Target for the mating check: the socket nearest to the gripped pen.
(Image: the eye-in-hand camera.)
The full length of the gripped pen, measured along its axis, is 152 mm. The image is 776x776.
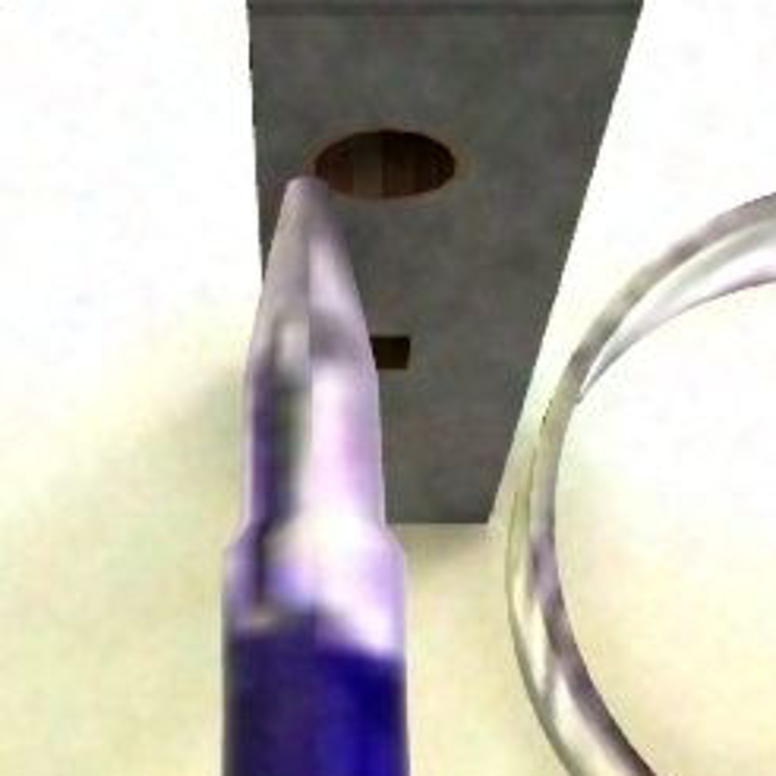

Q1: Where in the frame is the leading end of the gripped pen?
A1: (307, 184)
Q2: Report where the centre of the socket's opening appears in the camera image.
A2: (384, 167)
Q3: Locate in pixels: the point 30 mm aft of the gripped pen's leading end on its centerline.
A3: (316, 615)
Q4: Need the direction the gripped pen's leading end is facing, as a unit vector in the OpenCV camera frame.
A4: [-0.02, -0.98, 0.18]
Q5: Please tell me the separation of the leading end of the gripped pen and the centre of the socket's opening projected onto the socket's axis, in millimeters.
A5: 3.5 mm
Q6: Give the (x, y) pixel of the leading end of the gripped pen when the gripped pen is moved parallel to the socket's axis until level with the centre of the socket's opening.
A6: (307, 139)
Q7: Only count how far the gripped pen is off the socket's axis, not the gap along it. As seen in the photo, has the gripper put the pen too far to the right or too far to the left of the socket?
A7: It has put it too far to the left.
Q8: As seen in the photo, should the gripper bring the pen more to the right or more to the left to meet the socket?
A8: It should bring it more to the right.
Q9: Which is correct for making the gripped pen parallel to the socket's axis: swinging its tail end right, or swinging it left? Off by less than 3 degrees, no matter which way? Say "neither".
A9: neither
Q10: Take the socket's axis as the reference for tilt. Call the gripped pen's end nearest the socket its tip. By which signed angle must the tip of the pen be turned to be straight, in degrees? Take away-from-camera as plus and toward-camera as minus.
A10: +6°
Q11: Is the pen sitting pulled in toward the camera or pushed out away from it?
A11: Pulled in toward the camera, 3.9 mm.
